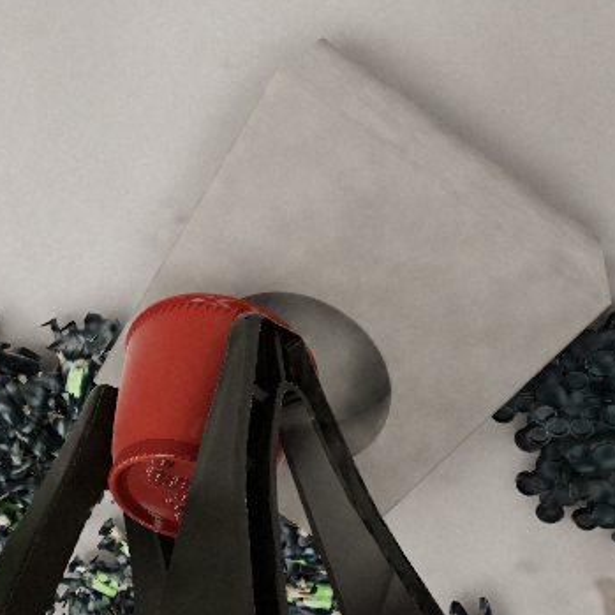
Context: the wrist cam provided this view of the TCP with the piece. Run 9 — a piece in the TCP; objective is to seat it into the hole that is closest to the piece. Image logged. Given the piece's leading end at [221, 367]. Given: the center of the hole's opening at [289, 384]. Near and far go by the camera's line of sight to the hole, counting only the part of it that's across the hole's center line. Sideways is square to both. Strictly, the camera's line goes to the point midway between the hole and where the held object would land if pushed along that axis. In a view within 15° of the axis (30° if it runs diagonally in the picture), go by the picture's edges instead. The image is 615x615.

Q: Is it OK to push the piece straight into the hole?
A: No. Tilt the piece's tail end 12° left and 11° towards the camera, pivoting on its leading end. Shift the piece 13.6 mm right and 2.8 mm away from the camera. Then guide it straight in.
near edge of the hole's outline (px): [339, 309]
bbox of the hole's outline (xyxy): [195, 292, 391, 467]
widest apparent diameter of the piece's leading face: 198 px
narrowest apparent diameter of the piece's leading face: 131 px
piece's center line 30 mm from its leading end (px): [180, 492]
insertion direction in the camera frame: [0.31, -0.47, 0.83]
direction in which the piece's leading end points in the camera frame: [0.20, -0.69, 0.69]
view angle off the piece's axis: 48°
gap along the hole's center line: 11.0 mm
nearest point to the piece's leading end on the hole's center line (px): [274, 412]
